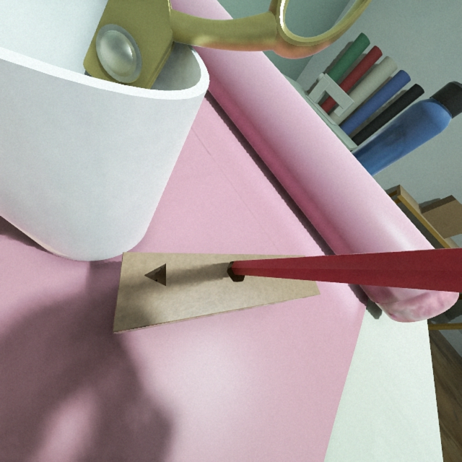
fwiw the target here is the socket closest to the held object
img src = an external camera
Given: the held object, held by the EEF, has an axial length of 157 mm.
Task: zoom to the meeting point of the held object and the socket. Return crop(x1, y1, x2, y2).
crop(180, 210, 280, 310)
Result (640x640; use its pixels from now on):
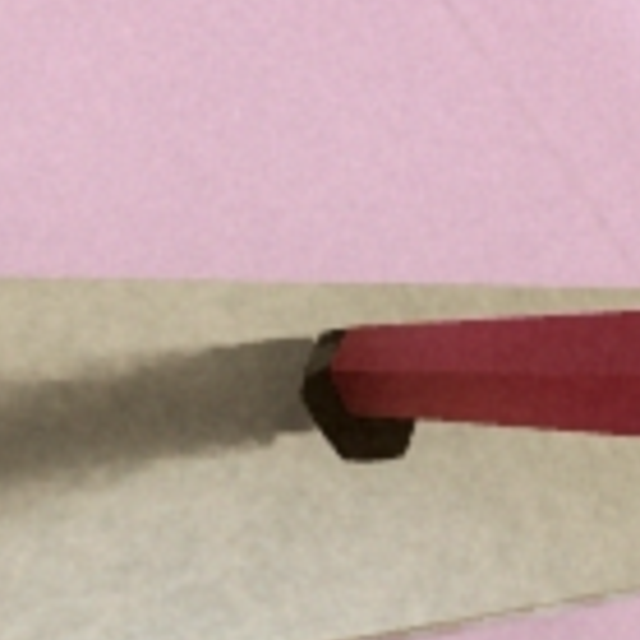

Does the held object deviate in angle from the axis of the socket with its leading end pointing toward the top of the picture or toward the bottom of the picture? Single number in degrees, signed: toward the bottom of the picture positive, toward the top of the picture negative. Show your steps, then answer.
Leading end at [371, 369]
20 mm back along its center line: [517, 370]
If it were straight, that would be at [507, 286]
The difference has a component of 77.7 px toward the bottom of the picture
At about 14.05 px/mm, that's 77.7 / 14.05 = 5.5 mm
Its tail end leans asin(5.5 / 20) = 16° that way, so its leading end points toward the top of the picture
So: -16

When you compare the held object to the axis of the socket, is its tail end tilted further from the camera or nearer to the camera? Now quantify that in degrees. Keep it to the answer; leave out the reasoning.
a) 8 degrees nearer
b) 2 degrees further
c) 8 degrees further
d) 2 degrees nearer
a
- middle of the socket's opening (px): [362, 393]
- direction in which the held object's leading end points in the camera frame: [-0.50, 0.18, 0.85]
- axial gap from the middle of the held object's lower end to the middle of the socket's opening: 1.8 mm
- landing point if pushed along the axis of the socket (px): [360, 375]
